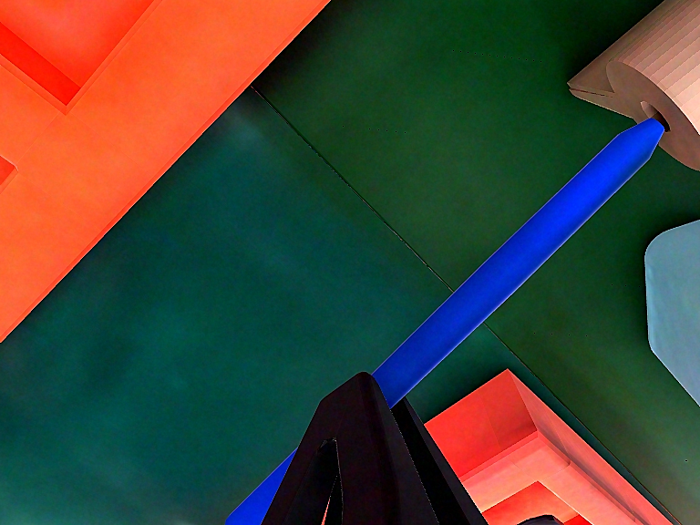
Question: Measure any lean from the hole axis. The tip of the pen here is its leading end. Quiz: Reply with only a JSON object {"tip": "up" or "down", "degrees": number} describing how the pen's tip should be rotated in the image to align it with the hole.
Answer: {"tip": "down", "degrees": 7}
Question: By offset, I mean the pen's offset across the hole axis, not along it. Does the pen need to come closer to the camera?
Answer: No.
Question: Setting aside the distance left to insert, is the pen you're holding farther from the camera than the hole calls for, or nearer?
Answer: Nearer
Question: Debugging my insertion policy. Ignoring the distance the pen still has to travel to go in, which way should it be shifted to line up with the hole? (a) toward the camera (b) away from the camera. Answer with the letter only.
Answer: b
